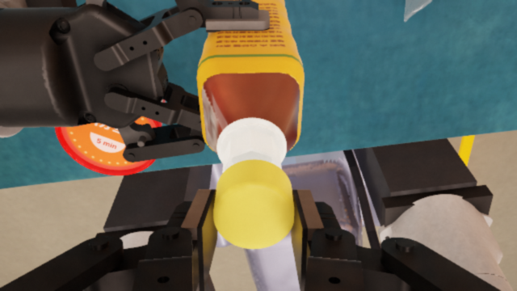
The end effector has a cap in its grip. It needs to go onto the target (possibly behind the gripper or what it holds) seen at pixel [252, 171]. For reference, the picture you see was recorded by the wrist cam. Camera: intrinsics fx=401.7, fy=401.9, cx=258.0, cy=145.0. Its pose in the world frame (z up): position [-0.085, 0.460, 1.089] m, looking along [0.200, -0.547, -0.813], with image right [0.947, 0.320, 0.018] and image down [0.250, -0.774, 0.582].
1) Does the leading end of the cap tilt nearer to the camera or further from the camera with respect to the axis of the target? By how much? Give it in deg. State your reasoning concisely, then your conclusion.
If it were straight, the cap would be seen about 42° from end-on
It's seen about 33° from end-on
Its rear end leans 42 - 33 = 9° nearer to the camera, so its leading end points further from the camera
Answer: 9° further
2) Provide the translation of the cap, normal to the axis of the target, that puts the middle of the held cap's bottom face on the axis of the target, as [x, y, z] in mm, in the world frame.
[-0.6, -0.2, 0.0]
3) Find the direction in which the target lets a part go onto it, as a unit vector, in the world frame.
[0.00, 0.00, -1.00]
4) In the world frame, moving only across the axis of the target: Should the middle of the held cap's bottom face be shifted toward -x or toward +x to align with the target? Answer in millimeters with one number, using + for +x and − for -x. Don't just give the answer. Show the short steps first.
Move to the right ≈ -0.7 mm, along [0.95, 0.32, 0.00]
Move further from the camera ≈ 0.0 mm, along [0.32, -0.95, 0.00]
x: -0.7 × 0.95 + 0.0 × 0.32 = -0.7 mm
Answer: -0.7
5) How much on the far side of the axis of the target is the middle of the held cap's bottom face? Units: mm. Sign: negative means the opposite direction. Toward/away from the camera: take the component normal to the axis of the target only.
0.0
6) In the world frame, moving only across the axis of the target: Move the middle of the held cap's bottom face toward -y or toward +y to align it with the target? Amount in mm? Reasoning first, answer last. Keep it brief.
Move to the right ≈ -0.7 mm, along [0.95, 0.32, 0.00]
Move further from the camera ≈ 0.0 mm, along [0.32, -0.95, 0.00]
y: -0.7 × 0.32 + 0.0 × -0.95 = -0.2 mm
Answer: 0.2 mm -y
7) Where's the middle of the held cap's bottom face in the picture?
(254, 192)
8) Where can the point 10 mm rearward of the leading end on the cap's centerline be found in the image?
(254, 206)
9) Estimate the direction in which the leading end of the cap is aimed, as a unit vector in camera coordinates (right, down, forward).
[-0.01, -0.44, 0.90]
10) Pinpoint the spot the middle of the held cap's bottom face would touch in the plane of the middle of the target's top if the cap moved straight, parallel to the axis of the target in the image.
(253, 171)
